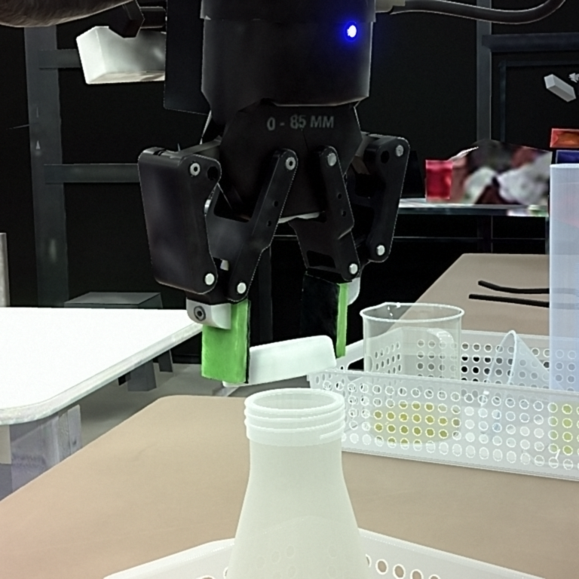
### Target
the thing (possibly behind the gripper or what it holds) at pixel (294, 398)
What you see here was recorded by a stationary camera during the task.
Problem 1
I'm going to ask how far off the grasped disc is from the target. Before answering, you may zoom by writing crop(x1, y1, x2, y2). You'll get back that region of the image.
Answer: crop(160, 290, 370, 500)
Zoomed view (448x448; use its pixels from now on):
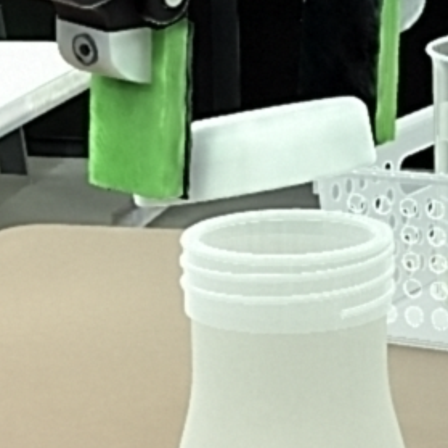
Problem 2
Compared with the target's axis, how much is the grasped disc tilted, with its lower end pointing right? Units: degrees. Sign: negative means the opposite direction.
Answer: 9
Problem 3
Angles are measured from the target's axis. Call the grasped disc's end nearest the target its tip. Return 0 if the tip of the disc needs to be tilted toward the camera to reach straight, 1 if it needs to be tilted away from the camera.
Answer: 1
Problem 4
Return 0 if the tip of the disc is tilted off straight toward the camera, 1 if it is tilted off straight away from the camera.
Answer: 0
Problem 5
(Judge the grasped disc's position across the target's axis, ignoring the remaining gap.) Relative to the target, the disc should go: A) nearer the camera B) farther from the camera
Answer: A
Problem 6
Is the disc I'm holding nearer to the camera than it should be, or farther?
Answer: It's farther than it should be.
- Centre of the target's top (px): [287, 232]
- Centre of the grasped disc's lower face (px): [256, 184]
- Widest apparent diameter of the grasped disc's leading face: 245 px
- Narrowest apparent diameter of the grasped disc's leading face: 16 px
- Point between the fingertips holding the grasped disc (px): [245, 181]
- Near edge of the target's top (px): [288, 258]
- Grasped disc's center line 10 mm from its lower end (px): [248, 138]
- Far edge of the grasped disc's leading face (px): [259, 175]
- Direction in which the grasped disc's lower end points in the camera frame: [0.18, 0.98, 0.00]
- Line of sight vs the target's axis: 77°
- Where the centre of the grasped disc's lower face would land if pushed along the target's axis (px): [257, 221]
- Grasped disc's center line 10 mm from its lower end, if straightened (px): [255, 138]
